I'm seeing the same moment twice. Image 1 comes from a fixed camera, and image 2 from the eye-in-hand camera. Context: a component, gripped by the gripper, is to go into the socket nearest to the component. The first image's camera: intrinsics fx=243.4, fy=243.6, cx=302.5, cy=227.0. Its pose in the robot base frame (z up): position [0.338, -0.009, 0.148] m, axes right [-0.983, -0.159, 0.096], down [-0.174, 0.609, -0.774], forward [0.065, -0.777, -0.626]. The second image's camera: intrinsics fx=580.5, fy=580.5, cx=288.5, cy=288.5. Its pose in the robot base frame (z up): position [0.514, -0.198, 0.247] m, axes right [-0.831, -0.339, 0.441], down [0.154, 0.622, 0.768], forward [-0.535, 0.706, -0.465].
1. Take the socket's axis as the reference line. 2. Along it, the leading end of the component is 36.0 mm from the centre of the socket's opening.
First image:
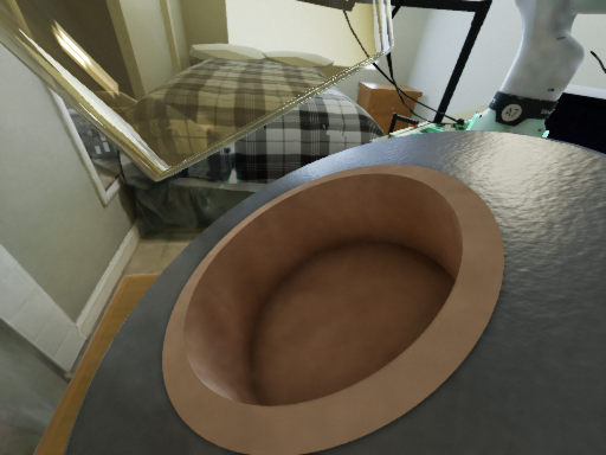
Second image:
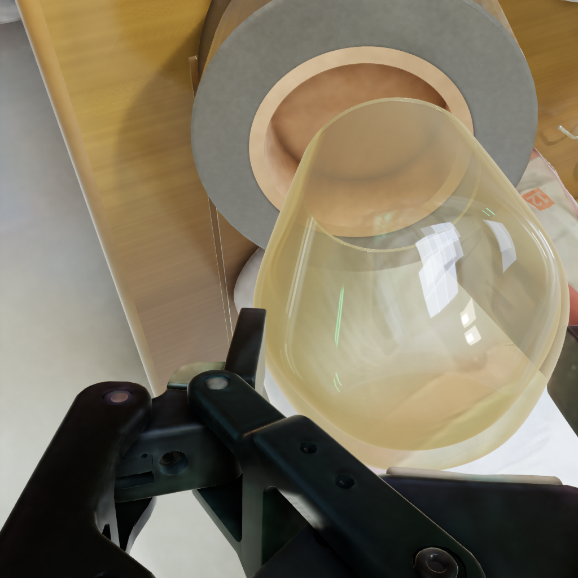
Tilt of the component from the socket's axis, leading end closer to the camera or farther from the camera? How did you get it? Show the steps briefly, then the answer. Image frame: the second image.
Leading end at (387,181)
50 mm back along its center line: (399,267)
If it were straight, that would be at (397,275)
The difference has a component of 7.7 px closer to the camera
At about 2.15 px/mm, that's 7.7 / 2.15 = 3.6 mm
Its back end leans asin(3.6 / 50) = 4° that way, so its leading end points farther from the camera
Answer: farther

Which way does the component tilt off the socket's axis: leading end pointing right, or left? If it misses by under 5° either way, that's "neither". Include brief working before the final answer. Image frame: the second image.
Leading end at (387,181)
50 mm back along its center line: (399,267)
If it were straight, that would be at (397,275)
The difference has a component of 2.2 px right
At about 3.14 px/mm, that's 2.2 / 3.14 = 0.7 mm
Its back end leans asin(0.7 / 50) = 1° that way, so its leading end points left
Answer: neither

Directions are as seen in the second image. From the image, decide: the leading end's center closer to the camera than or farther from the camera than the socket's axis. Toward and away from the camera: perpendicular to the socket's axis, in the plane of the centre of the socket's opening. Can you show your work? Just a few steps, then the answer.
The second image: leading end at (387,181), socket at (359,155)
The first image: leading end at (269,118), socket at (302,247)
Let g be the gap along the axis, d the offset away from the second image's camera, and s the offset to the right in the second image
s ≈ 10.8 mm
In the second image it looks 10.9 mm out along the axis: 0.57 g + 0.82 d - 0.03 s = 10.9
In the first image it looks 36.1 mm out along the axis: 0.83 g - 0.56 d = 36.1
Solving: g = 35.9 mm, d = -11.3 mm
Answer: closer
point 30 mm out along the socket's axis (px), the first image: (252,163)
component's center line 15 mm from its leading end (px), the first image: (239,60)
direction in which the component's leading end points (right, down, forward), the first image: [0.44, 0.79, 0.44]
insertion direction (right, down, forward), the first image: [0.43, 0.75, 0.50]
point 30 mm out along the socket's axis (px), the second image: (361,197)
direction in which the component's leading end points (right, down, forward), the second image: [0.05, -0.69, 0.73]
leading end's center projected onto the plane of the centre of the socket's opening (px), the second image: (382,130)
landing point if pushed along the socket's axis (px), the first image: (319,216)
